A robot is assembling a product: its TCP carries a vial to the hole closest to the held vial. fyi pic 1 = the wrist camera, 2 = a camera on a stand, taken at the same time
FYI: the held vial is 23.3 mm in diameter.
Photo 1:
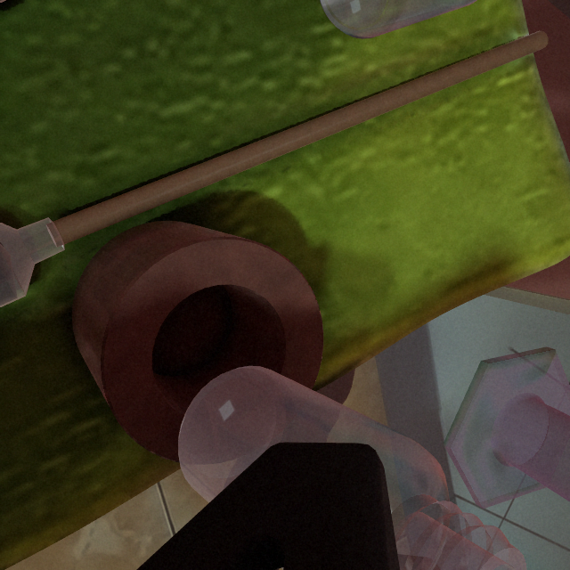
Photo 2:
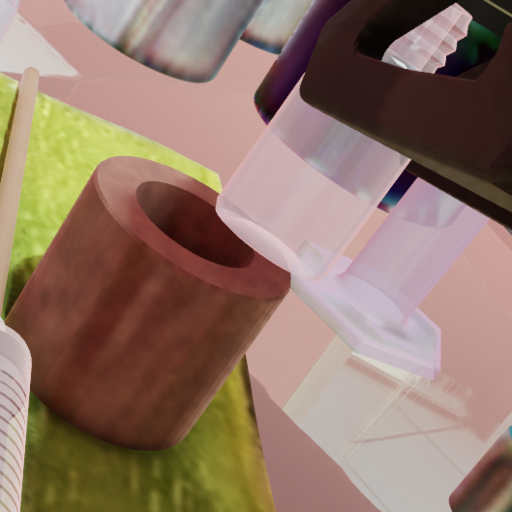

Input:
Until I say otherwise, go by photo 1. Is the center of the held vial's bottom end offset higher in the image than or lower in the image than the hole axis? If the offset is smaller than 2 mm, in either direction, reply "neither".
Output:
lower
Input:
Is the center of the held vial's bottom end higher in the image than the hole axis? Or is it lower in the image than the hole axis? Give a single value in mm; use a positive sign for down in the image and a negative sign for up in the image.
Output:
+12
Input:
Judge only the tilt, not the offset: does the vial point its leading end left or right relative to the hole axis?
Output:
left
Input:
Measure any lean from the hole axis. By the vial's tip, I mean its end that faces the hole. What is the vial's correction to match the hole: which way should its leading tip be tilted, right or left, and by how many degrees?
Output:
Right, 11 degrees
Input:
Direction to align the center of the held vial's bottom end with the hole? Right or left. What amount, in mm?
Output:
1 mm left
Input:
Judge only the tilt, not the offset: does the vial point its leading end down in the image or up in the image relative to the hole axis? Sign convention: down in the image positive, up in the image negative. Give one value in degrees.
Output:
-1
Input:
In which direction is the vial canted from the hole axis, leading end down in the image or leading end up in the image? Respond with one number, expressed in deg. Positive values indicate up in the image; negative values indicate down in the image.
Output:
+1
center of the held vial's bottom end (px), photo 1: [233, 428]
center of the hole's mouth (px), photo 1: [222, 354]
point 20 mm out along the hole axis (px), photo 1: [270, 391]
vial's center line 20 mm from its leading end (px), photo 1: [306, 476]
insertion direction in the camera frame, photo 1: [-0.43, -0.17, 0.89]
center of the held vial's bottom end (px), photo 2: [264, 245]
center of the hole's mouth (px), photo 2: [195, 223]
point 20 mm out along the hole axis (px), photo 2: [255, 132]
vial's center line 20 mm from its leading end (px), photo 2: [331, 153]
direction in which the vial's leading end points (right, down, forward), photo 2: [-0.56, 0.81, 0.18]
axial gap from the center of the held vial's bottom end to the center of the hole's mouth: 4 mm
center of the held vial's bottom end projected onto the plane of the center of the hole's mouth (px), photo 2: [253, 261]
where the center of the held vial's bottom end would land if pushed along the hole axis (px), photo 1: [226, 420]
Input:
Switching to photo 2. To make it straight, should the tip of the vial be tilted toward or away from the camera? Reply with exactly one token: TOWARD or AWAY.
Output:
AWAY
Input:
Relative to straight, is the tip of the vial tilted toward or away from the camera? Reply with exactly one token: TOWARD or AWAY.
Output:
TOWARD
